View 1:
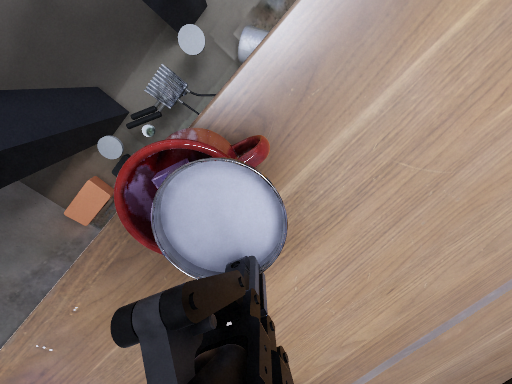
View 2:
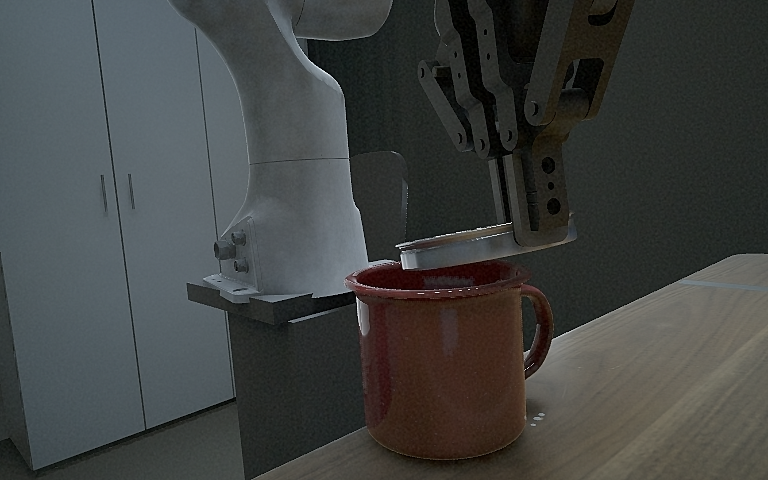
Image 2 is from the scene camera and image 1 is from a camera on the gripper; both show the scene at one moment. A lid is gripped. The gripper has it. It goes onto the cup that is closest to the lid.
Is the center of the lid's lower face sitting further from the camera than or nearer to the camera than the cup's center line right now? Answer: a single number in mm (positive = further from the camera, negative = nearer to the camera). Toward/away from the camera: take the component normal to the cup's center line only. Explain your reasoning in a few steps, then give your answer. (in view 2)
View 2: leading end at x=487, y=254, cup at x=435, y=271
View 1: leading end at x=222, y=218, cup at x=184, y=206
Let g be the gap along the axis, d the offset away from view 2's camera, and s the offset to the right in view 2
s ≈ 25.9 mm
In view 2 it looks 6.8 mm out along the axis: 0.98 g + 0.18 d - 0.01 s = 6.8
In view 1 it looks -0.1 mm out along the axis: 0.48 g - 0.82 d - 0.3 s = -0.1
Solving: g = 8.1 mm, d = -4.6 mm
Answer: -4.6
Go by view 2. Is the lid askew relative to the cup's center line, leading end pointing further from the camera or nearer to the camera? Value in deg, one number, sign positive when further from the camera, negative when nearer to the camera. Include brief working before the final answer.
If it were straight, the lid would be seen about 81° from end-on
It's seen about 87° from end-on
Its rear end leans 87 - 81 = 6° further from the camera, so its leading end points nearer to the camera
Answer: -6
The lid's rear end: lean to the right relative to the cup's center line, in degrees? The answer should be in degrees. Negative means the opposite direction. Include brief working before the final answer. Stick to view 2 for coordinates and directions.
Leading end at x=487, y=254
10 mm back along its center line: x=483, y=234
If it were straight, that would be at x=486, y=234
The difference has a component of 2.9 px to the left
At about 2.09 px/mm, that's 2.9 / 2.09 = 1.4 mm
Its rear end leans asin(1.4 / 10) = 8° that way, so its leading end points to the right
Answer: -8
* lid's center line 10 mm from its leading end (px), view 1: x=219, y=224
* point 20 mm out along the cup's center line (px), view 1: x=179, y=220
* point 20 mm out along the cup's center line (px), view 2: x=433, y=232
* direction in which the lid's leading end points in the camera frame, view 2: [0.19, 0.98, -0.01]
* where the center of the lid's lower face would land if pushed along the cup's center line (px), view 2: x=488, y=270
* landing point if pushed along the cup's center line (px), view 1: x=222, y=212
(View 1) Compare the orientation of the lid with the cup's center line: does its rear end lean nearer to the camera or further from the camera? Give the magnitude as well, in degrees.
4 deg nearer
